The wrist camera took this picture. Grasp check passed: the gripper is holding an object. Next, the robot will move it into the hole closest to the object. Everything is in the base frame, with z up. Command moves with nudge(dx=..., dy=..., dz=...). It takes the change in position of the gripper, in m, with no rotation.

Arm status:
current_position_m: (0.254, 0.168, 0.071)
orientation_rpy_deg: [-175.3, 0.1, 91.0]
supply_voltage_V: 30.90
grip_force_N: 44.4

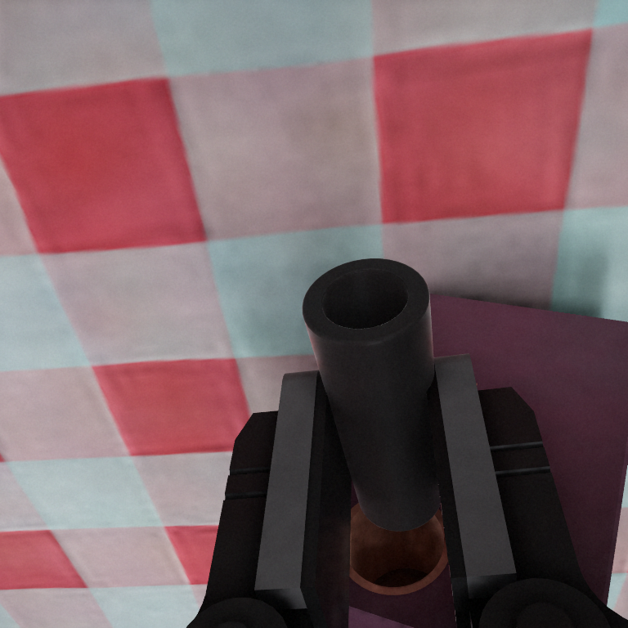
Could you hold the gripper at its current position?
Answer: nudge(dx=0.000, dy=0.000, dz=0.000)
